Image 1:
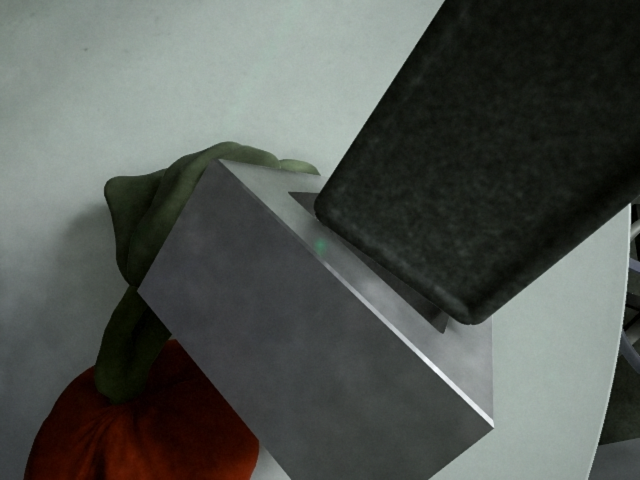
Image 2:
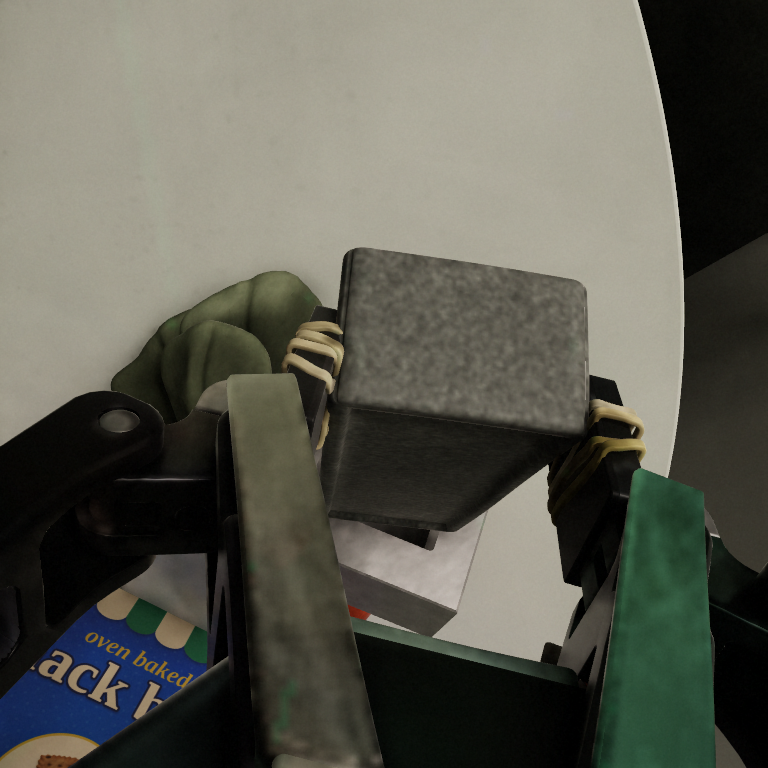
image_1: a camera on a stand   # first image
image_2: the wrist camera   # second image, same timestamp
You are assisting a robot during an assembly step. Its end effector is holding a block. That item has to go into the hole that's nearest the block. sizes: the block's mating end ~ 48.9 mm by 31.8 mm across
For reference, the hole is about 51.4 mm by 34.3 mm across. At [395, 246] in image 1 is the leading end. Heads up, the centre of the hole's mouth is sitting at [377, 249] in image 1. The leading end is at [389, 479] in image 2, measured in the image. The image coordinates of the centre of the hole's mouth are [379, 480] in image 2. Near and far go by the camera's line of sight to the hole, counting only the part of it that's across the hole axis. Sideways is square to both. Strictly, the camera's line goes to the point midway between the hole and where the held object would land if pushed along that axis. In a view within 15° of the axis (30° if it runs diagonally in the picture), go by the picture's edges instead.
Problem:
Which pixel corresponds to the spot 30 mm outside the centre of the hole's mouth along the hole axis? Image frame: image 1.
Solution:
[451, 161]

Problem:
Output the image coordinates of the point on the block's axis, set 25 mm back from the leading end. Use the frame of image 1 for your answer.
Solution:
[458, 173]

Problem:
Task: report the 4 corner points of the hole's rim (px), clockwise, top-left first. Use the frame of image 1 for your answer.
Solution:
[284, 190], [335, 193], [456, 298], [442, 335]

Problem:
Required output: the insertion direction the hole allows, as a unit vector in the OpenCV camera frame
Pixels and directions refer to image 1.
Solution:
[-0.57, 0.75, 0.34]

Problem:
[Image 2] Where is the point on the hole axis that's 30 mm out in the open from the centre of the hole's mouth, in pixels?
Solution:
[392, 444]

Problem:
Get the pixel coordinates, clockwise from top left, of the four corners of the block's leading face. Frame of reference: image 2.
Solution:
[330, 428], [457, 444], [451, 533], [318, 517]

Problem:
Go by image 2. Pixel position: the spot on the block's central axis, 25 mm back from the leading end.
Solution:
[398, 462]

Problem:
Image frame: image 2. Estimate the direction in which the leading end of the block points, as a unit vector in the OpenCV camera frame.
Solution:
[-0.10, 0.34, 0.94]

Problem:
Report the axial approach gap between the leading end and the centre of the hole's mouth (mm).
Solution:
3.9

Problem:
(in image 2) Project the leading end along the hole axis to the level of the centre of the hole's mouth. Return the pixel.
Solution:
[388, 484]

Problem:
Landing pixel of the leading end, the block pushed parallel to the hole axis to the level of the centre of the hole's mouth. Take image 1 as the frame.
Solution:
[386, 257]

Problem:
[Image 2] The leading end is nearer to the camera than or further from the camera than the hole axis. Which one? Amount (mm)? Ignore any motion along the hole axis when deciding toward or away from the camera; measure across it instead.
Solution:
0.2 mm nearer

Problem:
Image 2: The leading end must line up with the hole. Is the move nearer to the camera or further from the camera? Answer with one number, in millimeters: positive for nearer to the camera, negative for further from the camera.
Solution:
-0.2

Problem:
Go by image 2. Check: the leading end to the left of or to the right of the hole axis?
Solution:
Right

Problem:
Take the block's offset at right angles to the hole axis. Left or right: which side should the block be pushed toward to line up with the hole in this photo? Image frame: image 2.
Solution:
left

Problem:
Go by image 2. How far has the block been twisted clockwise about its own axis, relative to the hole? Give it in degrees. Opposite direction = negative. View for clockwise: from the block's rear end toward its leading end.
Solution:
-15

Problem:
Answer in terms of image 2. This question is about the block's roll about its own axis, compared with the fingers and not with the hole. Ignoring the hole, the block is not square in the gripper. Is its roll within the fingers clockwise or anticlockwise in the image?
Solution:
Anticlockwise

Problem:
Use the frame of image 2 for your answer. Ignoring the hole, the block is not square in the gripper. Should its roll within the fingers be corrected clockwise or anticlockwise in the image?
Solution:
Clockwise

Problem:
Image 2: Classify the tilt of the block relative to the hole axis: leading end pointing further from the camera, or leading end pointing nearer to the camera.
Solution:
Further
